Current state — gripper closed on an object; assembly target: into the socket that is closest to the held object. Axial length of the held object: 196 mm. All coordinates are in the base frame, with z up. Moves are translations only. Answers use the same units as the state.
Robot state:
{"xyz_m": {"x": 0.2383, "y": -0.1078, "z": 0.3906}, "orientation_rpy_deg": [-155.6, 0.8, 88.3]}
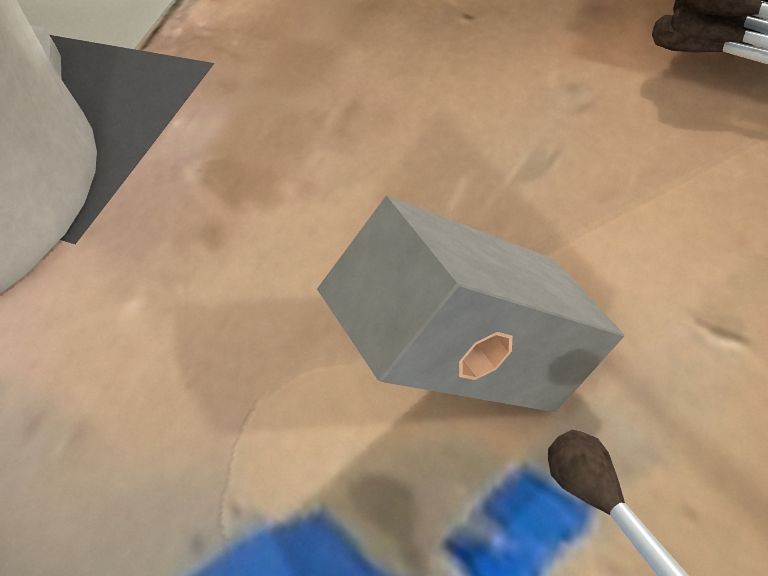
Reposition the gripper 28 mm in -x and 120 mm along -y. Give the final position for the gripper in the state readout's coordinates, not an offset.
{"x": 0.2103, "y": -0.2278, "z": 0.3906}
